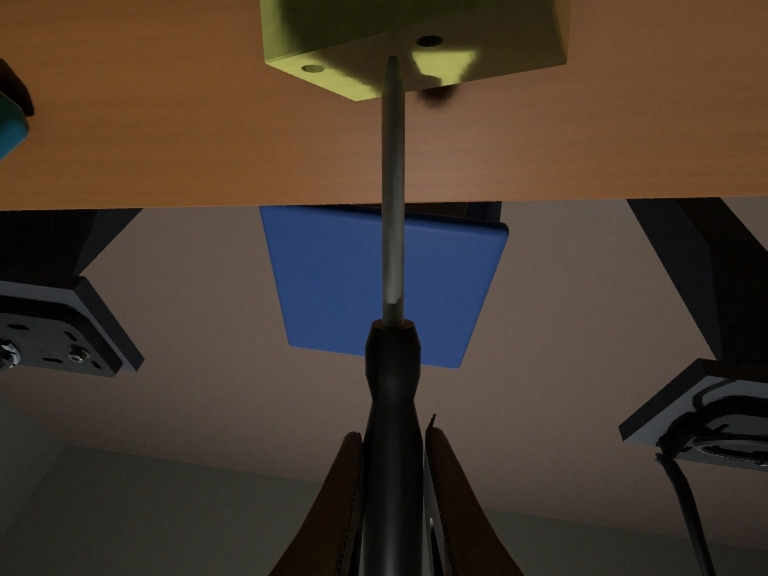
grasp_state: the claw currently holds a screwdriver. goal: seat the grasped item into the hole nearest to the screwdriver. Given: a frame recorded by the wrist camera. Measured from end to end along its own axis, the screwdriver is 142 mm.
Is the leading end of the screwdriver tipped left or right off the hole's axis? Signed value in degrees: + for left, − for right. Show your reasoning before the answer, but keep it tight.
Leading end at [393, 57]
50 mm back along its center line: [393, 298]
If it were straight, that would be at [396, 297]
The difference has a component of 3.2 px left
At about 4.36 px/mm, that's 3.2 / 4.36 = 0.7 mm
Its tail end leans asin(0.7 / 50) = 1° that way, so its leading end points right
So: -1
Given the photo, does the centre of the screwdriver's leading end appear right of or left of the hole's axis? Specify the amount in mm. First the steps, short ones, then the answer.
Leading end at [393, 57], hole at [429, 41]
Gap along the axis ≈ 2.7 mm
Pushed straight in, it lands at [392, 43]
Its miss has a component of 36.6 px left
Scale that way ≈ 5.0 px/mm
Offset = 36.6 / 5.0 = 7.3 mm
So: 7.3 mm left
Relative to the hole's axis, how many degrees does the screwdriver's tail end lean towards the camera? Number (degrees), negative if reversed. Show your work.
Leading end at [393, 57]
50 mm back along its center line: [393, 298]
If it were straight, that would be at [396, 297]
The difference has a component of 0.6 px towards the camera
At about 1.04 px/mm, that's 0.6 / 1.04 = 0.6 mm
Its tail end leans asin(0.6 / 50) = 1° that way, so its leading end points away from the camera
So: 1
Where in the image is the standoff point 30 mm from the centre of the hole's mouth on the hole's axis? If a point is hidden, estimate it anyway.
[428, 195]
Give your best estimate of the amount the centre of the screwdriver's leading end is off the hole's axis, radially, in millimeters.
7.3
